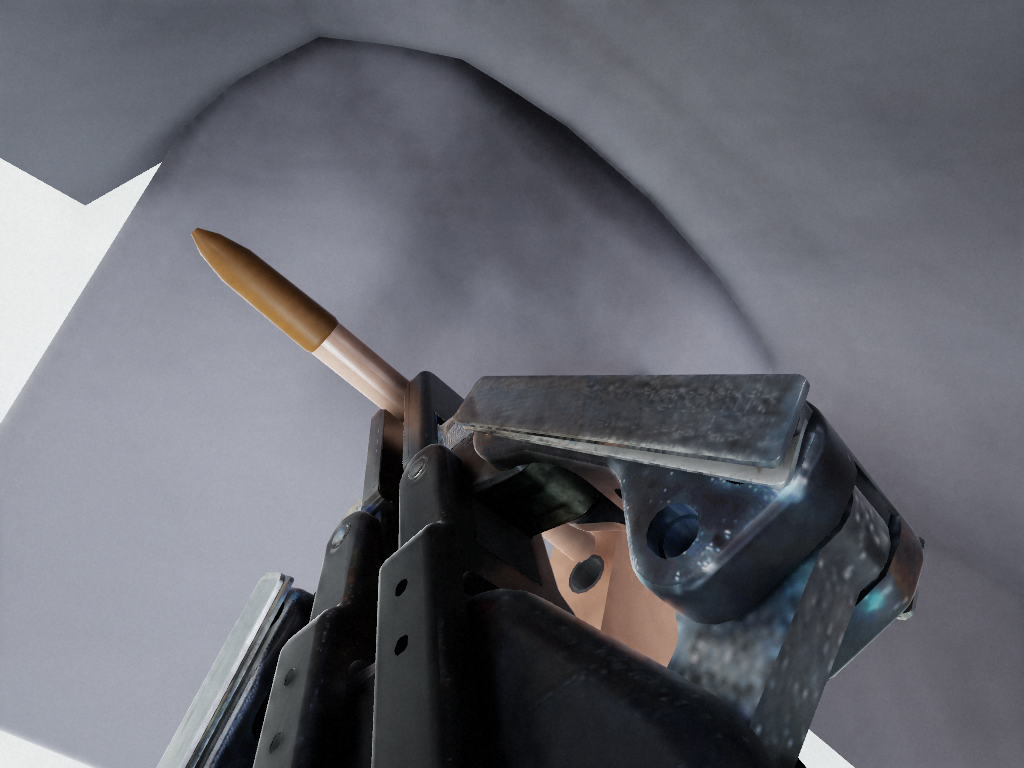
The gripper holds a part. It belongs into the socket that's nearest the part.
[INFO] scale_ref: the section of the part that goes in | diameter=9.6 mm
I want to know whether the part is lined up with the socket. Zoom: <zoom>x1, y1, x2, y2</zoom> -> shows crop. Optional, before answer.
<zoom>560, 500, 680, 620</zoom>
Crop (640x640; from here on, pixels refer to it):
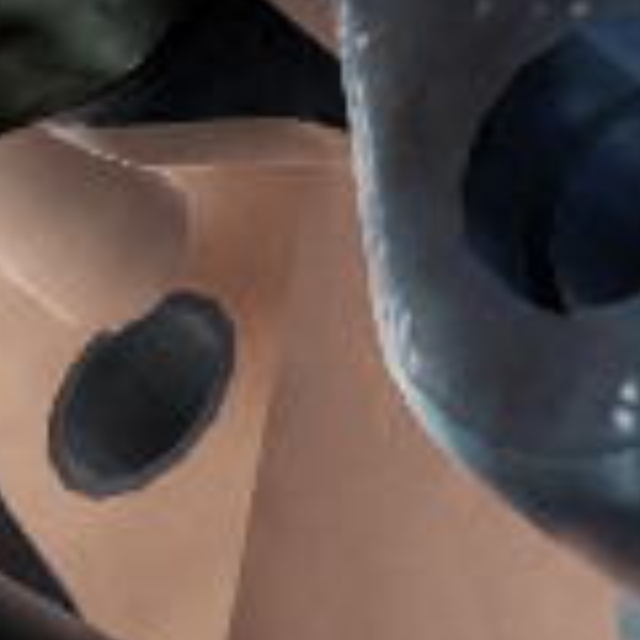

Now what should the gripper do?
Tilt the part's tail end 4° up in the image, pivoting on its leading end. Shift the part 5.0 mm down in the image. Then guide it straight in.

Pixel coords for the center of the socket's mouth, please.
[139, 392]

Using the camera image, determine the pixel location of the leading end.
[134, 260]

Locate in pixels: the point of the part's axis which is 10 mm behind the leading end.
[13, 161]

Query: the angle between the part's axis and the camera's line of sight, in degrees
53

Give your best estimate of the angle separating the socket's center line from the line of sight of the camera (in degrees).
53

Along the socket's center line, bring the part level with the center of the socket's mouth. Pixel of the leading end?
[198, 321]
